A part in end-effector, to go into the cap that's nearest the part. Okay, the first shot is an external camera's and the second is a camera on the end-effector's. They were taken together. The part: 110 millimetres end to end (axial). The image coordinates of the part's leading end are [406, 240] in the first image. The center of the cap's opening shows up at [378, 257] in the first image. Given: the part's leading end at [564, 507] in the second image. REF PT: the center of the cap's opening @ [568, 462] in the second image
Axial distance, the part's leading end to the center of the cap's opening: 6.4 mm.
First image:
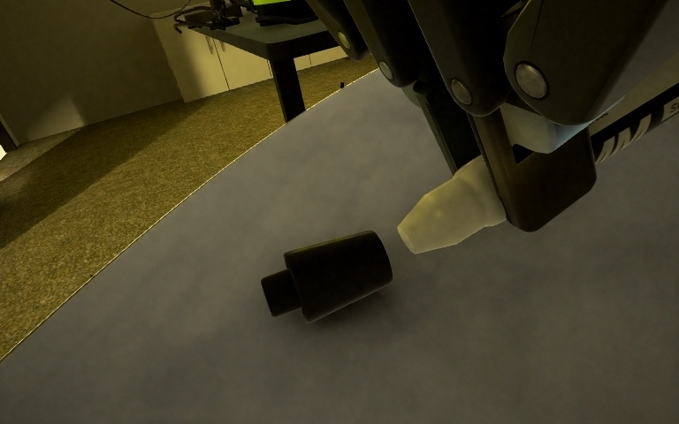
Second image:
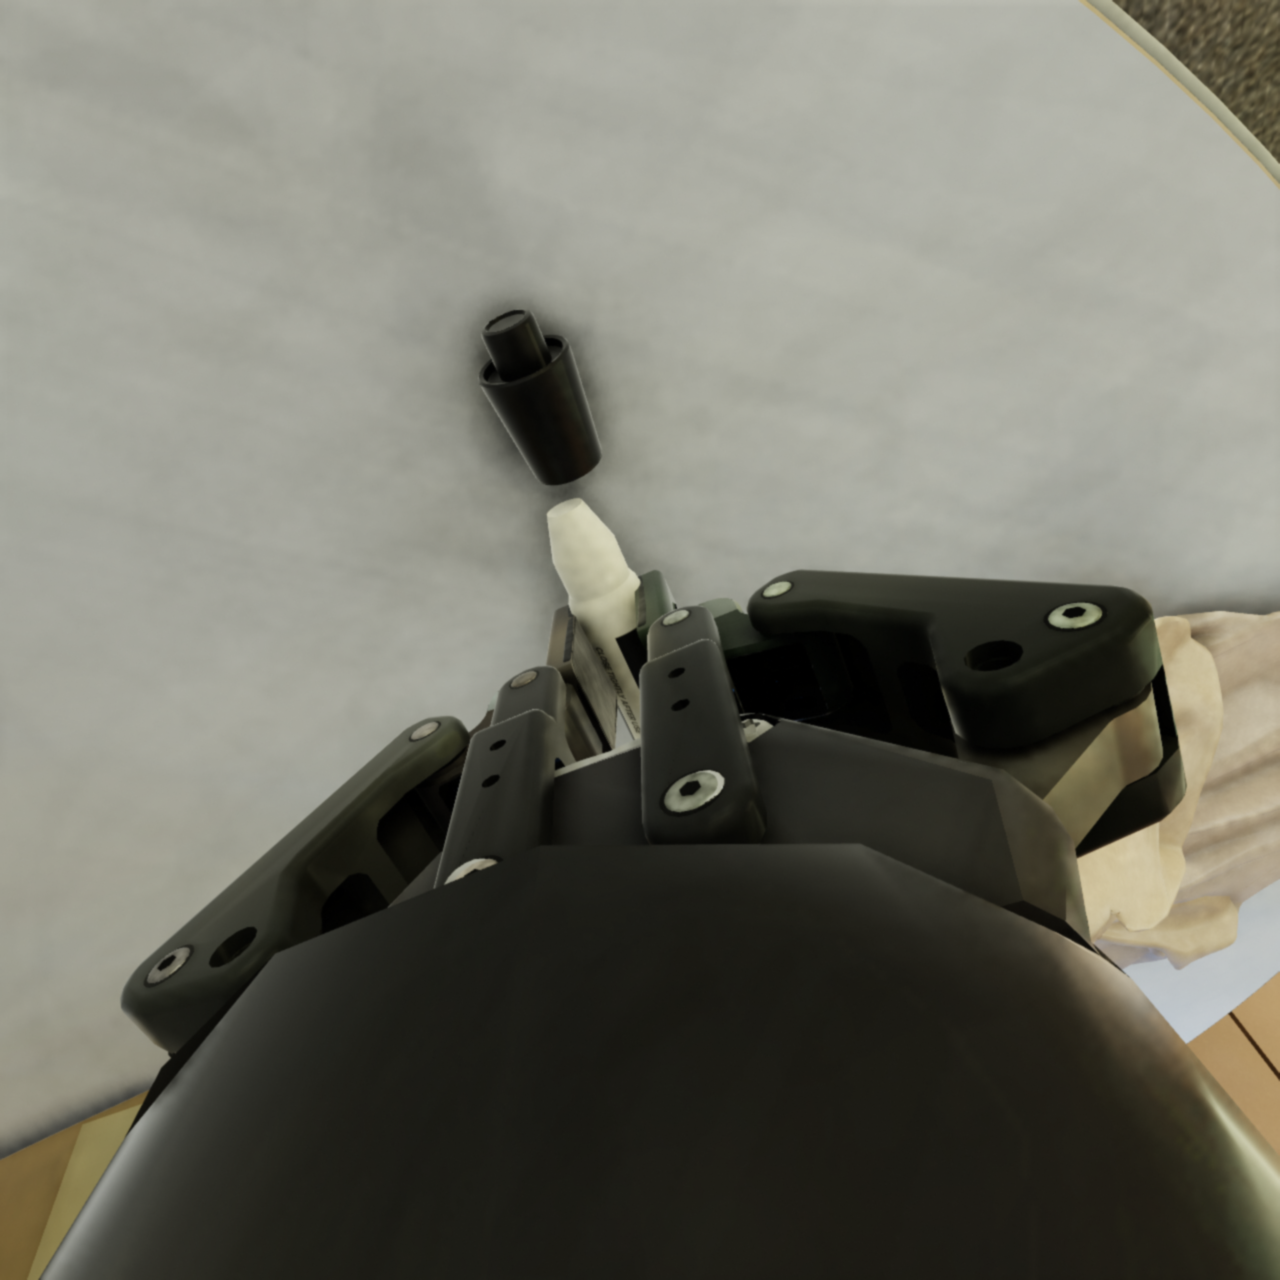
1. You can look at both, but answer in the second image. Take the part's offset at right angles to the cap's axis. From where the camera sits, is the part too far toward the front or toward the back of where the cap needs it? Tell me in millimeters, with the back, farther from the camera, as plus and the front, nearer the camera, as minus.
-4.9 mm
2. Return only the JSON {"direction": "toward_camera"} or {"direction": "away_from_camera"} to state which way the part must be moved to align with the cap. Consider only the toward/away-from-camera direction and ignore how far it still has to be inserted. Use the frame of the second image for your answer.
{"direction": "away_from_camera"}
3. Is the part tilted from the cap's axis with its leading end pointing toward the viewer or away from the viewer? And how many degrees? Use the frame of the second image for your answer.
away, 13.5°
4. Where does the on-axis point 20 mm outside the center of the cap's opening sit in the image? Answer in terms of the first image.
[446, 232]
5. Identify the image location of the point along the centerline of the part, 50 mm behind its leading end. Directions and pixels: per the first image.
[569, 140]
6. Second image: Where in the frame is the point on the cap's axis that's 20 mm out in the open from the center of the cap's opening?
[601, 536]
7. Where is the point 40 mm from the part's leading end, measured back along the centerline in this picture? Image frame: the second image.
[634, 658]
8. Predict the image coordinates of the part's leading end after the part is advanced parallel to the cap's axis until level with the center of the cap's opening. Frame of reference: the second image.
[552, 482]
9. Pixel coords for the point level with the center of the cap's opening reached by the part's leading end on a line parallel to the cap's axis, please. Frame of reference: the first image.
[382, 248]
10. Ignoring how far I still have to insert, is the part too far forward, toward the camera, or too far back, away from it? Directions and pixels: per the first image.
It's too far forward.
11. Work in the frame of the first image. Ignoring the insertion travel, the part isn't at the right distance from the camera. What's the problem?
It's too close to the camera.
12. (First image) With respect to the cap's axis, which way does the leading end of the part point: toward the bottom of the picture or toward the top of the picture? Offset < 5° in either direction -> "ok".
down
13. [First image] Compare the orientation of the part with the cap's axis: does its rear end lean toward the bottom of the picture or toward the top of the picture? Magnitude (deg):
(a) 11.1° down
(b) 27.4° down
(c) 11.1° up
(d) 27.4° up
c
